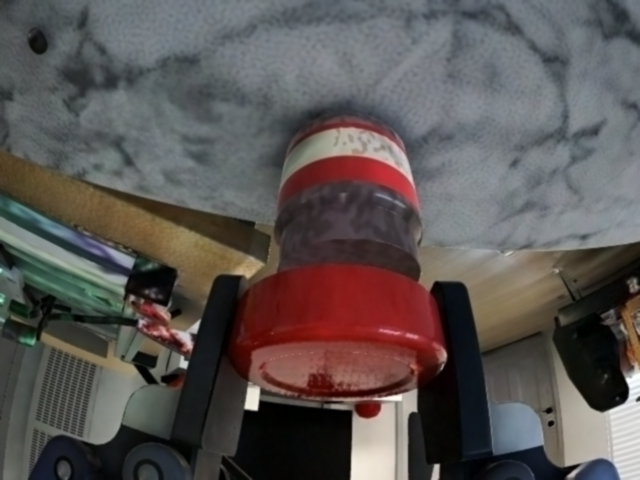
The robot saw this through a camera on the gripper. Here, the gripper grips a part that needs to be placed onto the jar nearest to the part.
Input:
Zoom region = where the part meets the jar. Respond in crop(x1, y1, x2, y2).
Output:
crop(190, 100, 540, 450)
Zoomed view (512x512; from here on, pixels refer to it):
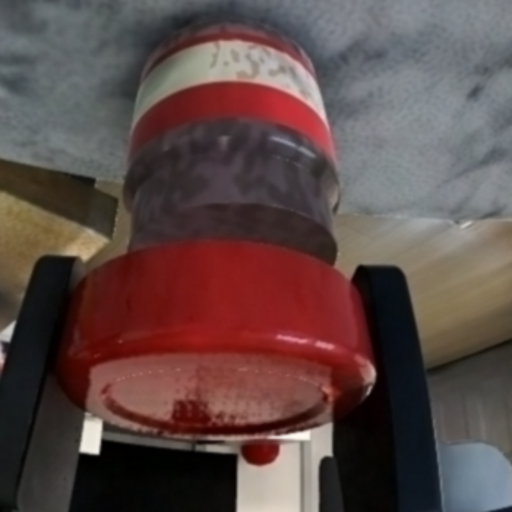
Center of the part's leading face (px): (216,327)
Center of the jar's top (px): (232,264)
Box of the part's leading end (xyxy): [70, 239, 362, 377]
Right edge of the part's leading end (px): (358,324)
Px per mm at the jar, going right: 5.3
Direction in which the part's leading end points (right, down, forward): [0.05, -0.74, 0.67]

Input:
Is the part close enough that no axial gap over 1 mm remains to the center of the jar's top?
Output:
No
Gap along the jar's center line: 16 mm
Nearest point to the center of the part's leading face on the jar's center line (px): (232,348)
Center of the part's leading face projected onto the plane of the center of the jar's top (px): (217,234)

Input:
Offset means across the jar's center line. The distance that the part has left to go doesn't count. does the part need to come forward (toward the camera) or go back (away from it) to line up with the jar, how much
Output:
back, 11 mm

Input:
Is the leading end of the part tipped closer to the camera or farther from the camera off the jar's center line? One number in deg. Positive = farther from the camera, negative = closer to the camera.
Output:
7

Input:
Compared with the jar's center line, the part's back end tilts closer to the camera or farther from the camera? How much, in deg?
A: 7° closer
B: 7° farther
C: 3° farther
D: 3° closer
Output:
A

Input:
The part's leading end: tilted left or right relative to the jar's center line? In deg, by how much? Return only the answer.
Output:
0°
